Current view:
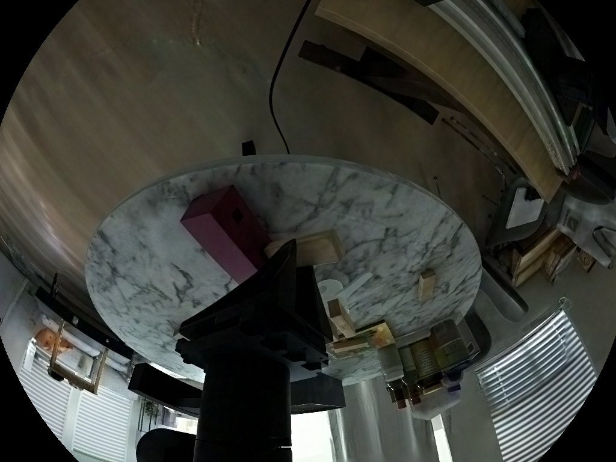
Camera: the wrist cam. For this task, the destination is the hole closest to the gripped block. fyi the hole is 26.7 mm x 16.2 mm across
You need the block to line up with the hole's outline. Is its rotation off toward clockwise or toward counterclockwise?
It's off toward clockwise.

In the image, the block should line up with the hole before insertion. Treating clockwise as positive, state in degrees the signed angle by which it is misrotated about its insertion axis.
+15°

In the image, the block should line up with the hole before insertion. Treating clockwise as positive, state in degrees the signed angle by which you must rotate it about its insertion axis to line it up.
-15°

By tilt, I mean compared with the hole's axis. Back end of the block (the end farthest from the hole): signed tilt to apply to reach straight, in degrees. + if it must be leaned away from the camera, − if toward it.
9°

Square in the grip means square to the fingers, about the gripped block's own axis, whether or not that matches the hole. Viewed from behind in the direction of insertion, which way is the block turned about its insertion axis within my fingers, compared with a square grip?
Clockwise

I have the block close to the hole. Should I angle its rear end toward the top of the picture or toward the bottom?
Bottom

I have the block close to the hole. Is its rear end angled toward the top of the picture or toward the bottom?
Top

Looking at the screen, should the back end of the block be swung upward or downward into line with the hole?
downward
